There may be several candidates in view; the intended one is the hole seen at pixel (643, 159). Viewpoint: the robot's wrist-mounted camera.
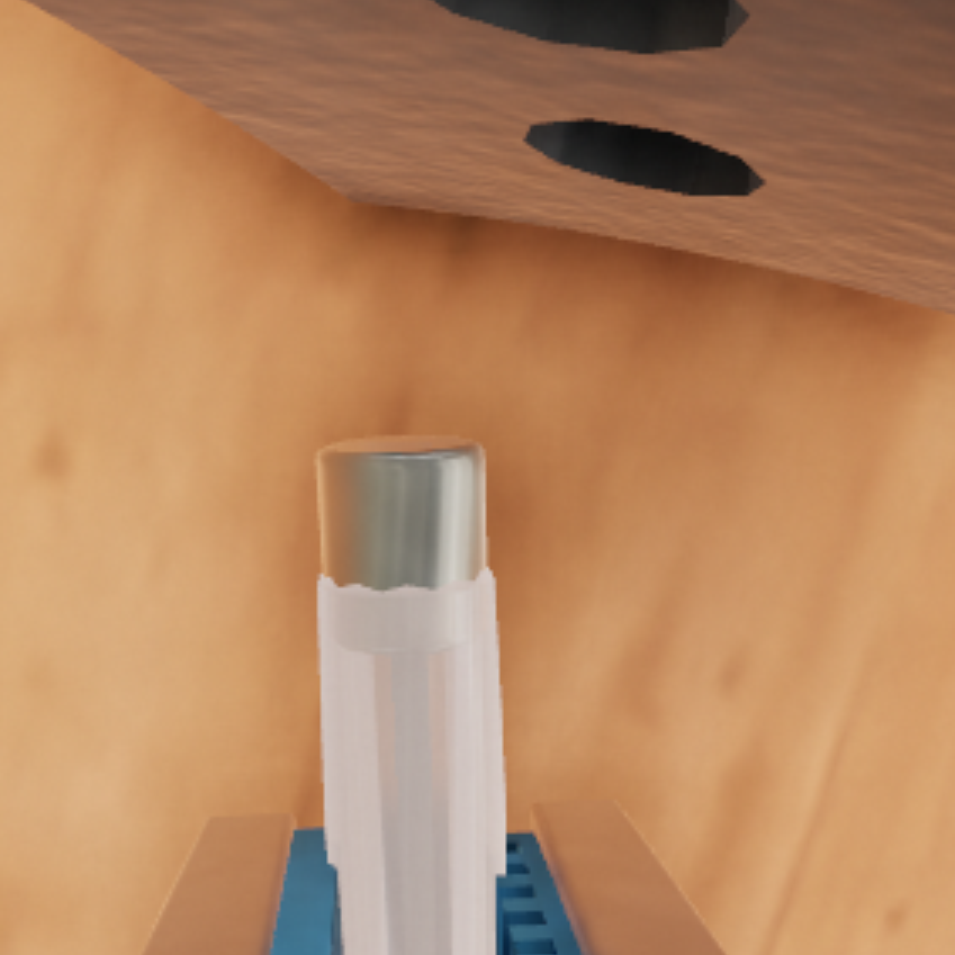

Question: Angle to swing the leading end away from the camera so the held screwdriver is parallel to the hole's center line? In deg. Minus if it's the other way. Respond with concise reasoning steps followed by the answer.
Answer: If it were straight, the held screwdriver would be seen about 89° from end-on
It's seen about 97° from end-on
Its tail end leans 97 - 89 = 8° away from the camera, so its leading end points toward the camera
=> 8
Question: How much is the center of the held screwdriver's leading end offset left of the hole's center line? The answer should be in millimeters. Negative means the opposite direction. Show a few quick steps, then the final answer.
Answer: Leading end at (399, 443), hole at (643, 159)
Gap along the axis ≈ 18.5 mm
Pushed straight in, it lands at (459, 119)
Its miss has a component of 188.6 px left
Scale that way ≈ 18.97 px/mm
Offset = 188.6 / 18.97 = 9.9 mm
=> 9.9
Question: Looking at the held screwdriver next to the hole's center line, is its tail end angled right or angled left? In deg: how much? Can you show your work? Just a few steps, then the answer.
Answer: Leading end at (399, 443)
20 mm back along its center line: (413, 785)
If it were straight, that would be at (336, 794)
The difference has a component of 72.3 px right
At about 17.39 px/mm, that's 72.3 / 17.39 = 4.2 mm
Its tail end leans asin(4.2 / 20) = 12° that way, so its leading end points left
=> right, 12°
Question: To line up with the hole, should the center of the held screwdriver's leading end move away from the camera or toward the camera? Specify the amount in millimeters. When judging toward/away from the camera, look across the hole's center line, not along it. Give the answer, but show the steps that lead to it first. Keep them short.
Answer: Leading end at (399, 443), hole at (643, 159)
Gap along the axis ≈ 18.5 mm
Pushed straight in, it lands at (459, 119)
Its miss has a component of 4.9 px toward the camera
Scale that way ≈ 4.59 px/mm
Offset = 4.9 / 4.59 = 1.1 mm
=> away, 1.1 mm
